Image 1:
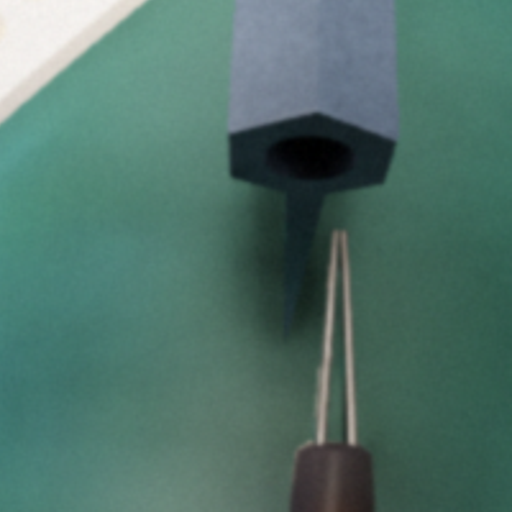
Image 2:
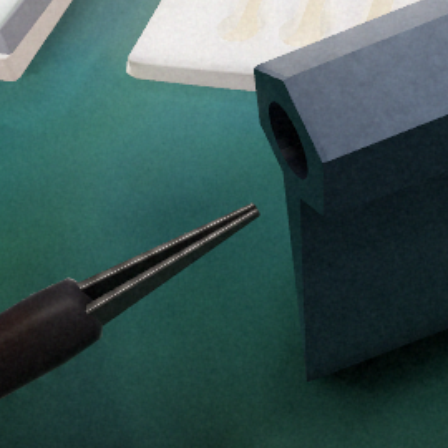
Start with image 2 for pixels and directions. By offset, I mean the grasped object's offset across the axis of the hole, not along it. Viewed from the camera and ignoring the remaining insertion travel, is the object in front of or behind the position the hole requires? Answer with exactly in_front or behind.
behind

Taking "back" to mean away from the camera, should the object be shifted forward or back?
forward

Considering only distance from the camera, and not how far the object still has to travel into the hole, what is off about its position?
It is too far from the camera

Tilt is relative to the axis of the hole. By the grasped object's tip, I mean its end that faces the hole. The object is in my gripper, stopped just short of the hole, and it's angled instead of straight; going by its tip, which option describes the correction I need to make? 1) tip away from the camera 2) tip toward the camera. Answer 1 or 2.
1

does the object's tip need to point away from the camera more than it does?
yes

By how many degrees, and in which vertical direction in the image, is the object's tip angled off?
9° up

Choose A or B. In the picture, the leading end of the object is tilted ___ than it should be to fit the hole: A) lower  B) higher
B

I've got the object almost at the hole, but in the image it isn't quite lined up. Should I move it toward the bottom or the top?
top

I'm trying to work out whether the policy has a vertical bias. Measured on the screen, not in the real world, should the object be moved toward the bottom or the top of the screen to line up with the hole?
Top
